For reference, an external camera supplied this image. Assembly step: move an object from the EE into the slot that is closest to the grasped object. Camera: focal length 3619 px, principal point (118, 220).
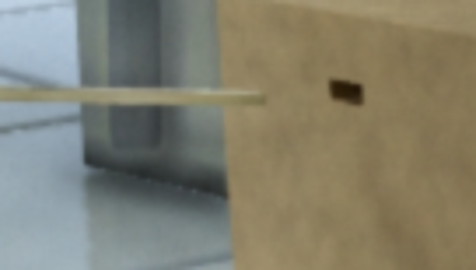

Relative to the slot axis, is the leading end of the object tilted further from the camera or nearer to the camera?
Further
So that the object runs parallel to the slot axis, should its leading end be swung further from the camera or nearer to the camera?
Nearer
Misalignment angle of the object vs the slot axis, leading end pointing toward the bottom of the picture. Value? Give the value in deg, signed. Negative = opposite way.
8
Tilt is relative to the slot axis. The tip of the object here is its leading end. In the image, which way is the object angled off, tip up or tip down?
Tip down
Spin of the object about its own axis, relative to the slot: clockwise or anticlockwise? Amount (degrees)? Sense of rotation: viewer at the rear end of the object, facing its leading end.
Can't tell exactly from this view: somewhere between 7° clockwise and 24° anticlockwise. A closer look or another angle would help.
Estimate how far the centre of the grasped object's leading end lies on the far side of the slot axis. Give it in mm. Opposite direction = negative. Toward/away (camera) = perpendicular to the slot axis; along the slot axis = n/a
9
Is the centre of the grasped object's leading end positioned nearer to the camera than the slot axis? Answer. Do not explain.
No
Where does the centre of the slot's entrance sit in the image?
(346, 92)
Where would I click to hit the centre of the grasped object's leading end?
(254, 98)
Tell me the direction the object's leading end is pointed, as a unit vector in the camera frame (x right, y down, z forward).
[0.82, 0.00, 0.57]
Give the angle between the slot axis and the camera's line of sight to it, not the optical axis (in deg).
60°
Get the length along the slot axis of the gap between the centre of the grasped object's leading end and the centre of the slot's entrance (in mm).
6 mm
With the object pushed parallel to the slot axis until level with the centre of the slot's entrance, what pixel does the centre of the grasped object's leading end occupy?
(304, 91)
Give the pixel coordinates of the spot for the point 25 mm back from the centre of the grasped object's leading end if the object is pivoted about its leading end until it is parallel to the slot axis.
(34, 131)
